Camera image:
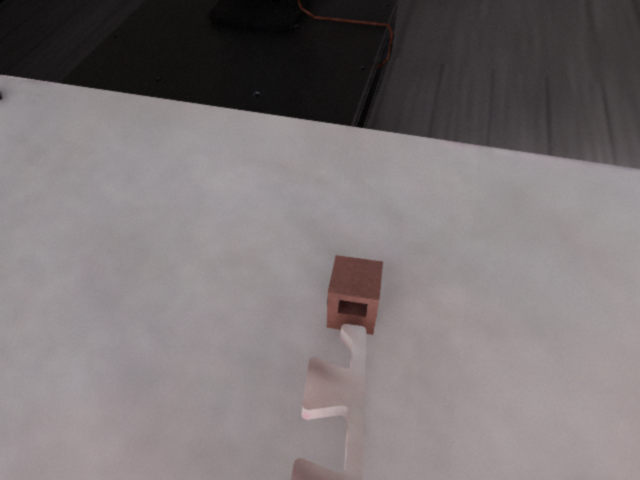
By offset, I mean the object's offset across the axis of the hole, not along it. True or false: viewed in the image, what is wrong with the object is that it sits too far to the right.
True
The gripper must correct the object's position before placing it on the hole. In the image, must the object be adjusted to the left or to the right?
To the left
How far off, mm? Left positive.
-2.0 mm
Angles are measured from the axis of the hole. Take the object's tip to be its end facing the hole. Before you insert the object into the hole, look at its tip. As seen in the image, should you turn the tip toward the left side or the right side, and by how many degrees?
The right side, 4 degrees
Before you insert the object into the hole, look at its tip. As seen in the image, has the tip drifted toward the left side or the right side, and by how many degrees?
The left side, 4 degrees
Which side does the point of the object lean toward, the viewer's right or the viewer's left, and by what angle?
The viewer's left, 4°
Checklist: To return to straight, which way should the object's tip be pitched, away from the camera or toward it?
The tip should be pitched 3° toward the camera.
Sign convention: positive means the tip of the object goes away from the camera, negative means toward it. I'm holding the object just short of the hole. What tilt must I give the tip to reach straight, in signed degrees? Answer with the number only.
-3
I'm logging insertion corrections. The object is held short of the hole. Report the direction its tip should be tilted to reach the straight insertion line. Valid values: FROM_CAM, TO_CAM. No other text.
TO_CAM
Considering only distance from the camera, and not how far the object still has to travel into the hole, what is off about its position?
It is too far from the camera
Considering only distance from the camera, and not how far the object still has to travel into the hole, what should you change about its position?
Move it closer to the camera
